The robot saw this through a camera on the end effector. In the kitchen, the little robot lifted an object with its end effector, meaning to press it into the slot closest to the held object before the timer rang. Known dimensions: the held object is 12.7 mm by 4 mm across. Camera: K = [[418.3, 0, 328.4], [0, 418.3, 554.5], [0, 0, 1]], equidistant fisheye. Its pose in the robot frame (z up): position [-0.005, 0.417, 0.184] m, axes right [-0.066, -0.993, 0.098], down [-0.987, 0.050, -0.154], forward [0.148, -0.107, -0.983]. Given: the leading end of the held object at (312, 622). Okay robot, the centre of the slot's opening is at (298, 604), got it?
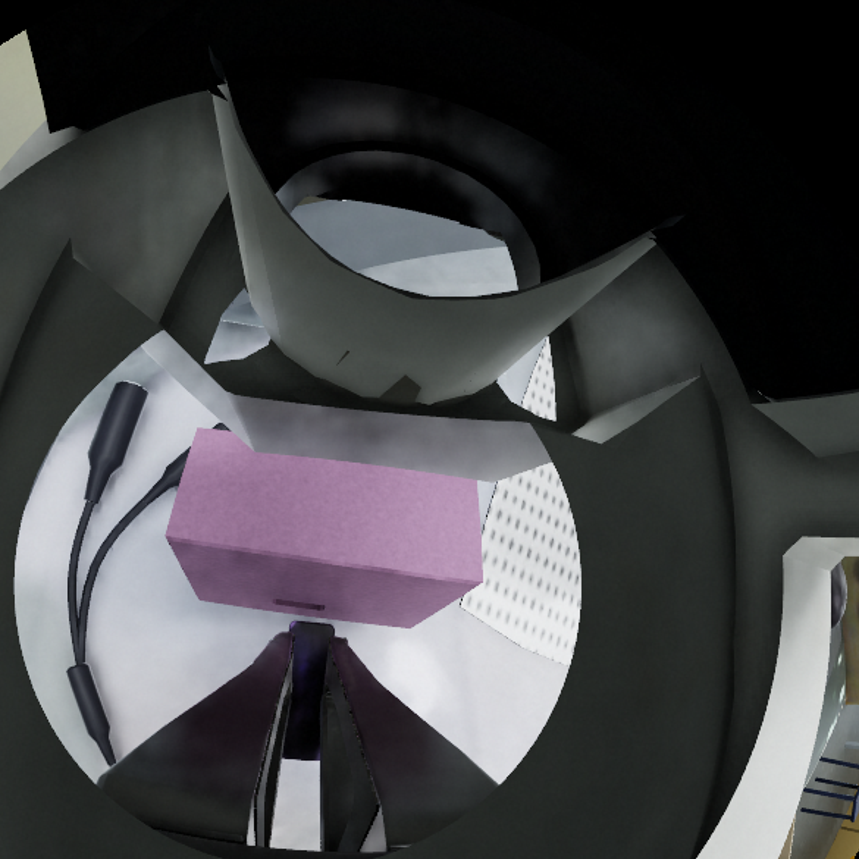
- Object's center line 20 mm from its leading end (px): (305, 693)
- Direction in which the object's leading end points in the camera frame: [0.09, -0.97, 0.22]
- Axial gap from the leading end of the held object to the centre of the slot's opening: 4.0 mm
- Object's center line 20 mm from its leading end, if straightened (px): (304, 694)
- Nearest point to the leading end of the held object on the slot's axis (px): (296, 618)
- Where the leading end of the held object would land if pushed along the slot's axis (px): (314, 608)

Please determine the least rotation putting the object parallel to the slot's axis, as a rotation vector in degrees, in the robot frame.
[1, 9, -1]

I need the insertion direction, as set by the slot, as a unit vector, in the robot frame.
[0.96, -0.18, -0.22]

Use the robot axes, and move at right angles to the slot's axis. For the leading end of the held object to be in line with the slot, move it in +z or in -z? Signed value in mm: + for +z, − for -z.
1.6

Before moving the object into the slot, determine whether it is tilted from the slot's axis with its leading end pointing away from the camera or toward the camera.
Toward

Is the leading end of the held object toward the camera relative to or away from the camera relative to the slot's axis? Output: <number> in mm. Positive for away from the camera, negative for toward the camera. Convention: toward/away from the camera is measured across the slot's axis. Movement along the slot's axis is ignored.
1.8

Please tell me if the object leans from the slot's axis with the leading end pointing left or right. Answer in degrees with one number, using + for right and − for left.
-1

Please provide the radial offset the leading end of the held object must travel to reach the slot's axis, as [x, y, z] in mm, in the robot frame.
[1.2, 4.3, 1.6]
